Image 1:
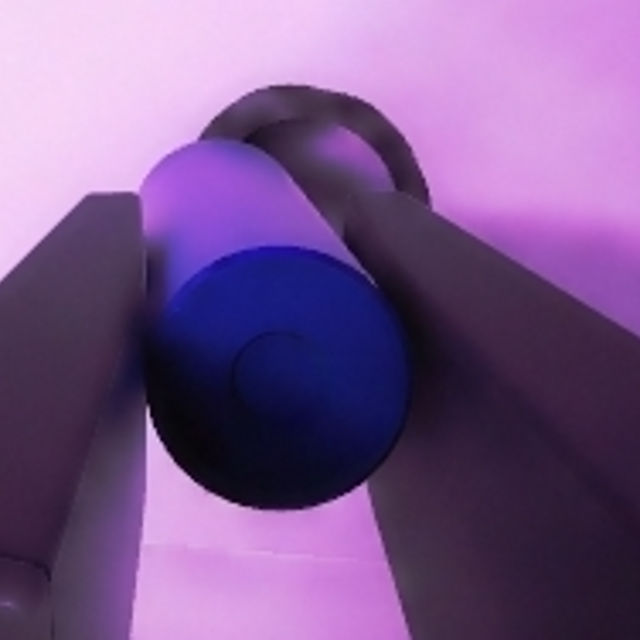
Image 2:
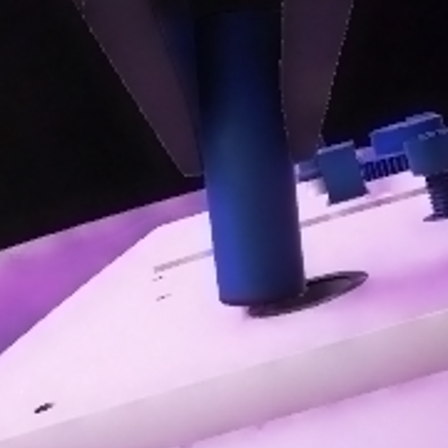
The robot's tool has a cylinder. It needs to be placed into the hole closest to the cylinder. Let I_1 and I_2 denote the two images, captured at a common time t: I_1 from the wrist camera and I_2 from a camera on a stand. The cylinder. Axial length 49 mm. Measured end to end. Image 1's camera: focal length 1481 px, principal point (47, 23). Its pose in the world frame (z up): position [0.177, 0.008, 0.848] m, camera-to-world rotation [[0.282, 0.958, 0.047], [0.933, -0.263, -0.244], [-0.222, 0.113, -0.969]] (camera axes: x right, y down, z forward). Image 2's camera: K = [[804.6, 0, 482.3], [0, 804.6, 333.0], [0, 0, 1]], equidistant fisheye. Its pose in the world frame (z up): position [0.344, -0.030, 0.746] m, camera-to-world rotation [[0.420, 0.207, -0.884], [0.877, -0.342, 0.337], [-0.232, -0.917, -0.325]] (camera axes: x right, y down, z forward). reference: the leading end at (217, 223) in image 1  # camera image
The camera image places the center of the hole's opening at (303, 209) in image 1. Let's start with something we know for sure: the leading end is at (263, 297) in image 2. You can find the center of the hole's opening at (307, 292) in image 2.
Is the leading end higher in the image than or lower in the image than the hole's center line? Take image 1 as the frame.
lower
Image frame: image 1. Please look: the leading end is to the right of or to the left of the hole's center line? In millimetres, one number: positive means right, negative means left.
-7.6
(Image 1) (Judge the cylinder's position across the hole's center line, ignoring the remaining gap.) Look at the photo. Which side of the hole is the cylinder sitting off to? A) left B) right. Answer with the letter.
A
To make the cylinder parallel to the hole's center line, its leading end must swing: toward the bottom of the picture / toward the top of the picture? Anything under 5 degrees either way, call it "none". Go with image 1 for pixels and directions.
none
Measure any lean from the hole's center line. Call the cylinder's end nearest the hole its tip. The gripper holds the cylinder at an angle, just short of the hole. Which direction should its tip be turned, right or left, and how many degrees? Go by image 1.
Right, 10.4 degrees
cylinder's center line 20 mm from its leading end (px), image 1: (236, 271)
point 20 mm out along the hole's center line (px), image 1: (289, 269)
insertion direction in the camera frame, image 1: [0.22, -0.11, 0.97]
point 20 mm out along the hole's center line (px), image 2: (274, 184)
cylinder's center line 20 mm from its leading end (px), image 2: (250, 183)
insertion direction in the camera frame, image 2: [0.23, 0.92, 0.32]
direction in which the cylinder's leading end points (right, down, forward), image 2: [0.06, 0.97, 0.25]
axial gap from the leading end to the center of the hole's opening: 1.7 mm
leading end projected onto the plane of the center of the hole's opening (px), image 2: (266, 306)
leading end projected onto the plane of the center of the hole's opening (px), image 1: (219, 219)
